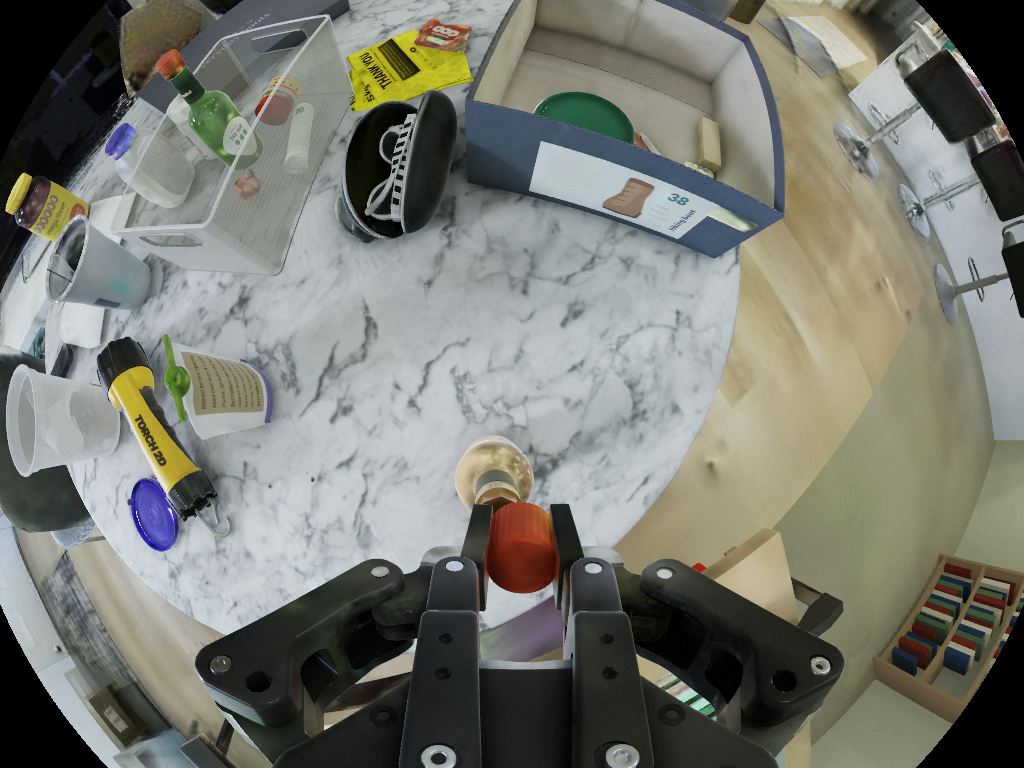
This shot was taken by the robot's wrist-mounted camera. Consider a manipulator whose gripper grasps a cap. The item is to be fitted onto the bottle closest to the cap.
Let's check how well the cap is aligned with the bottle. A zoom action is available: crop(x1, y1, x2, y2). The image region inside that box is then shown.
crop(480, 450, 650, 620)
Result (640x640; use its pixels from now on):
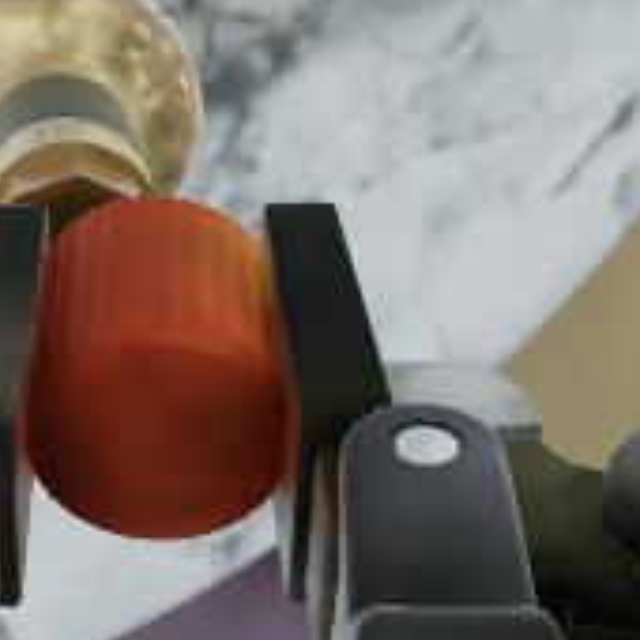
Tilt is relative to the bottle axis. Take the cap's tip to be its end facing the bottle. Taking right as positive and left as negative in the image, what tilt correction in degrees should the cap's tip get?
-9°
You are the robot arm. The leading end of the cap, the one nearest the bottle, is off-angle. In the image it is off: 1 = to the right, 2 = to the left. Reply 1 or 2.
1
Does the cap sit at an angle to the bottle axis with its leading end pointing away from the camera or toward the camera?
Toward
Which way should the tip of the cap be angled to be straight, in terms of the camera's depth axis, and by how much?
Away from the camera, 13°
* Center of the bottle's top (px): x=76, y=261
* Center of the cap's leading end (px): x=158, y=300
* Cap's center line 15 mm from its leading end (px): x=157, y=390
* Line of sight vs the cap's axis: 32 deg
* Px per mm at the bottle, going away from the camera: 9.0
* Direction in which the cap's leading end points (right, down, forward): [0.03, -0.17, 0.98]
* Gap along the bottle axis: 16.2 mm
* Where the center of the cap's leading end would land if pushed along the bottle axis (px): x=143, y=255
